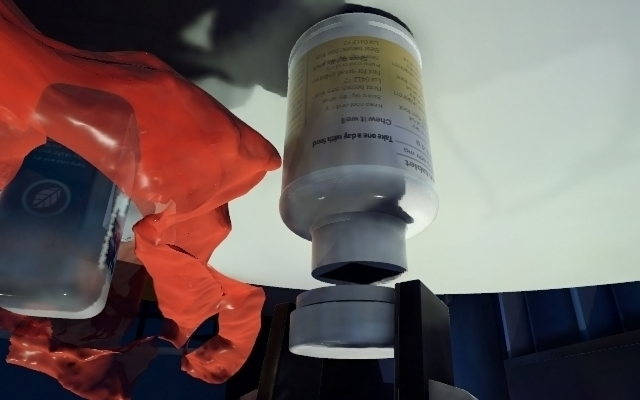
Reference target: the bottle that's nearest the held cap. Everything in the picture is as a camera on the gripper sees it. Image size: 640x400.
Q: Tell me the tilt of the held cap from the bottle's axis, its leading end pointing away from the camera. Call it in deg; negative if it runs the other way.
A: 2

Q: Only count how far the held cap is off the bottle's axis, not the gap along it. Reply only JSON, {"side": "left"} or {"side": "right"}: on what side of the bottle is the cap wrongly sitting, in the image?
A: {"side": "left"}

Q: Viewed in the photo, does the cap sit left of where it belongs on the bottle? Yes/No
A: Yes

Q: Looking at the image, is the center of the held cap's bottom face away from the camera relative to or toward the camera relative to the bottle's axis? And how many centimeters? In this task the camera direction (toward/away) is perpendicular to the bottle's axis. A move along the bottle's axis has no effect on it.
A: toward, 0.2 cm

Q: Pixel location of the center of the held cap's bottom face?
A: (353, 299)

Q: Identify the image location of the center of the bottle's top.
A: (359, 274)

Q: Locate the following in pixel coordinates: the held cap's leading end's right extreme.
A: (411, 299)

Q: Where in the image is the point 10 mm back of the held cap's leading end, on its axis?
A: (354, 332)

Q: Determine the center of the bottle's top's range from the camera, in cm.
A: 13.3 cm

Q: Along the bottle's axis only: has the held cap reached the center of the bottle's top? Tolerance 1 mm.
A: no

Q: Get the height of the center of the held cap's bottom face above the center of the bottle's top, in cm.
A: 0.8 cm

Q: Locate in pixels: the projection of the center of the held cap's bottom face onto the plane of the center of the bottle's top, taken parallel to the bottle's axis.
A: (353, 273)

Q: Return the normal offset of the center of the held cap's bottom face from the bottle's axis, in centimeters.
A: 0.3 cm

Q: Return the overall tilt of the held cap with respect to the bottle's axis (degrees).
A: 2 degrees
